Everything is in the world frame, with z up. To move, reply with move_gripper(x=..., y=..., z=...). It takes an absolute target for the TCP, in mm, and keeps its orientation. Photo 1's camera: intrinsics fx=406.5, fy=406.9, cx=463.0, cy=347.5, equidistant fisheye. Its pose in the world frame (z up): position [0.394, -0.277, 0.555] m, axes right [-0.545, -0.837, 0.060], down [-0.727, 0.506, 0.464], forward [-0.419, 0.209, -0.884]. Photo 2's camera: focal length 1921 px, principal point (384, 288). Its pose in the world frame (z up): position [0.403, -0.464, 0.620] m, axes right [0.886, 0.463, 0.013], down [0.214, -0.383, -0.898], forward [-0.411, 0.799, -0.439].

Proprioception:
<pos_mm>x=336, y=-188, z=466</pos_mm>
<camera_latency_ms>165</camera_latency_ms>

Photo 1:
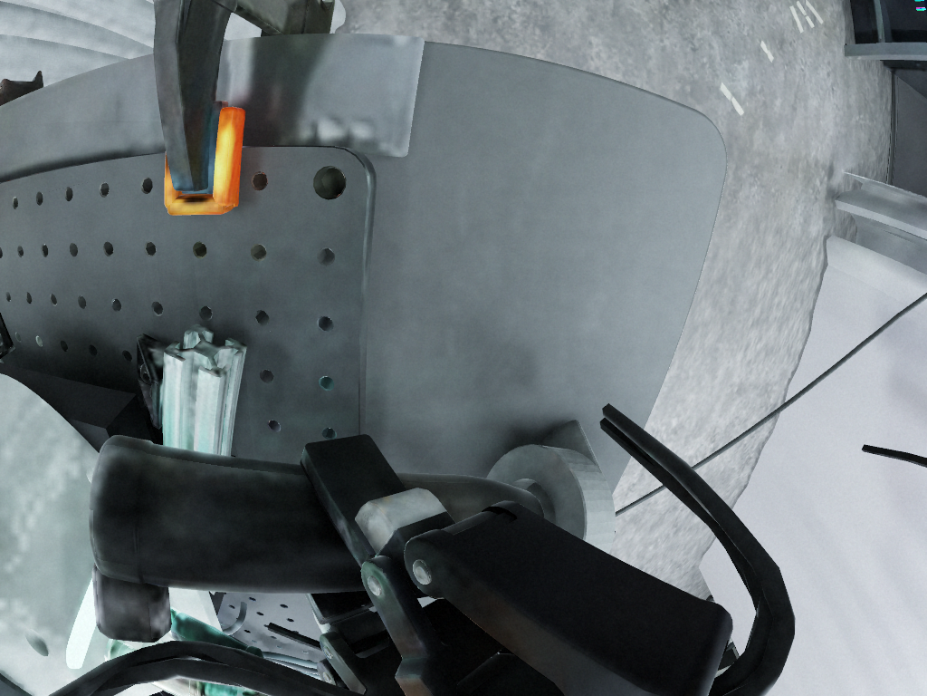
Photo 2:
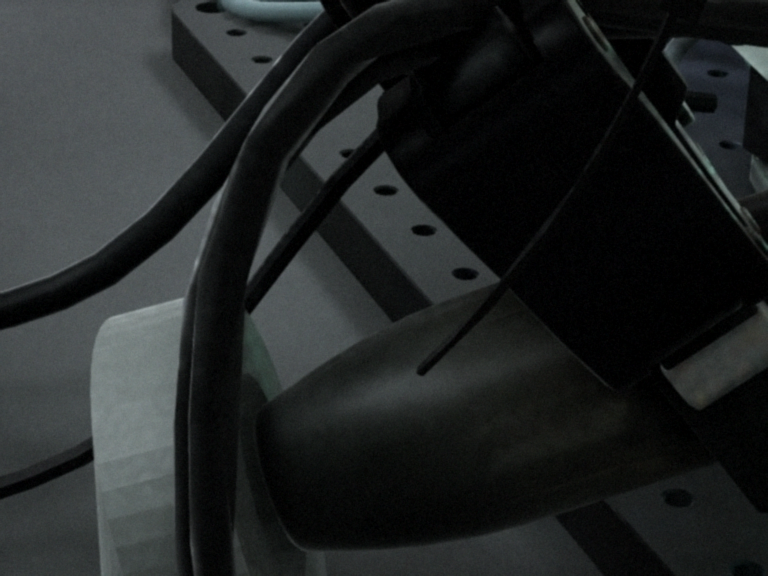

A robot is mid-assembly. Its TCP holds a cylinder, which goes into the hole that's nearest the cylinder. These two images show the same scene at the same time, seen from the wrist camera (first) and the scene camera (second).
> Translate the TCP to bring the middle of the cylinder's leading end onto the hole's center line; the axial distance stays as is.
move_gripper(x=335, y=-186, z=465)
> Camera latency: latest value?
165 ms
